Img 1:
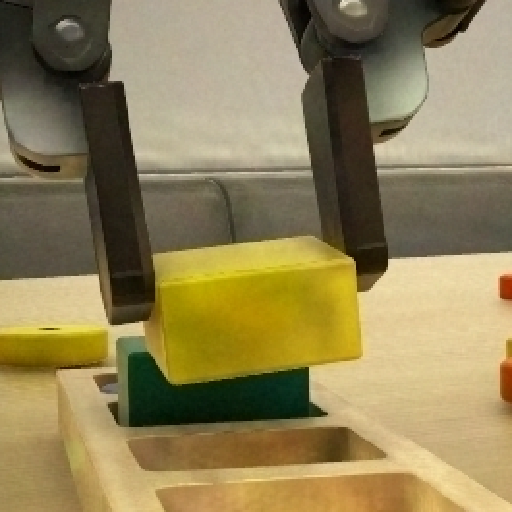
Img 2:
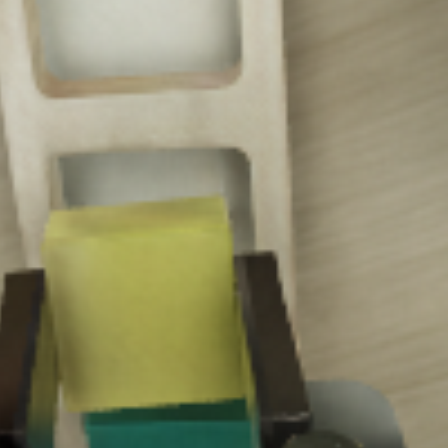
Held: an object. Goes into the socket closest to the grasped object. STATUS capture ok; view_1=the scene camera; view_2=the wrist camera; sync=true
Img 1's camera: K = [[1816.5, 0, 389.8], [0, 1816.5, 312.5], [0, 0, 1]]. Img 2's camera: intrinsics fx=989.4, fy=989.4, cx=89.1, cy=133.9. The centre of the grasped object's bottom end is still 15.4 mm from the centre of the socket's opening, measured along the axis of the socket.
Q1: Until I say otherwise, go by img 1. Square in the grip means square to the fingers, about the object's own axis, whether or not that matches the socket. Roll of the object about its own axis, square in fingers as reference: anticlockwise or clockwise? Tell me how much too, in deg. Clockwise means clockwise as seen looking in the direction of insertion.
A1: anticlockwise, 1 degree

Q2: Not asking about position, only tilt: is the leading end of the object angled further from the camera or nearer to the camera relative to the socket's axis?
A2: further

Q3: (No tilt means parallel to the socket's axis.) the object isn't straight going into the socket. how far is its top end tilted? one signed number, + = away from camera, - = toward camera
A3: -6°

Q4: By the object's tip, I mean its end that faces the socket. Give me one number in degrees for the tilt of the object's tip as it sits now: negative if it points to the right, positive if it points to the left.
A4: -4°

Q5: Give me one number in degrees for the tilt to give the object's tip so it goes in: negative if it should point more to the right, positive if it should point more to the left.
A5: +4°

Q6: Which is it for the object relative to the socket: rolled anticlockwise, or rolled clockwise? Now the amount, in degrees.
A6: anticlockwise, 1 degree

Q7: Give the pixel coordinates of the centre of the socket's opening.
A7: [252, 447]

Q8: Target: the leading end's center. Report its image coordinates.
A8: [251, 355]

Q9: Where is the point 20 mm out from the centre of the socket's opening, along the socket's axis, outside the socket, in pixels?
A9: [248, 328]

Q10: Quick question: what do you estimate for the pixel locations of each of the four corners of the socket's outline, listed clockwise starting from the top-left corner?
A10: [123, 436], [346, 424], [393, 458], [142, 473]

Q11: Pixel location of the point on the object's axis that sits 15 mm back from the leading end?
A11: [242, 267]

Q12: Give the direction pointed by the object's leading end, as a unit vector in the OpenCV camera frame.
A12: [0.09, 0.98, 0.18]

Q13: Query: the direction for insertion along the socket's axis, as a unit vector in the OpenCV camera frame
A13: [0.02, 1.00, 0.08]

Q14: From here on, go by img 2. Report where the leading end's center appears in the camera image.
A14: [145, 282]

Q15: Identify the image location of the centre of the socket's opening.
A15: [154, 241]

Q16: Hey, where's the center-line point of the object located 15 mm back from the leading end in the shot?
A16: [145, 319]

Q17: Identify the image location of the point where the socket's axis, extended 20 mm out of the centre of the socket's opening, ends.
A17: [145, 292]

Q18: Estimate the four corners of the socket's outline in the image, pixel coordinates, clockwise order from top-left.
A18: [43, 156], [250, 145], [261, 324], [67, 328]

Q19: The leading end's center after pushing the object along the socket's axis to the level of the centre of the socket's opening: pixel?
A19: [152, 243]

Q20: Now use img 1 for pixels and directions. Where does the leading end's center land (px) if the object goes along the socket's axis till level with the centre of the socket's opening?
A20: [254, 446]
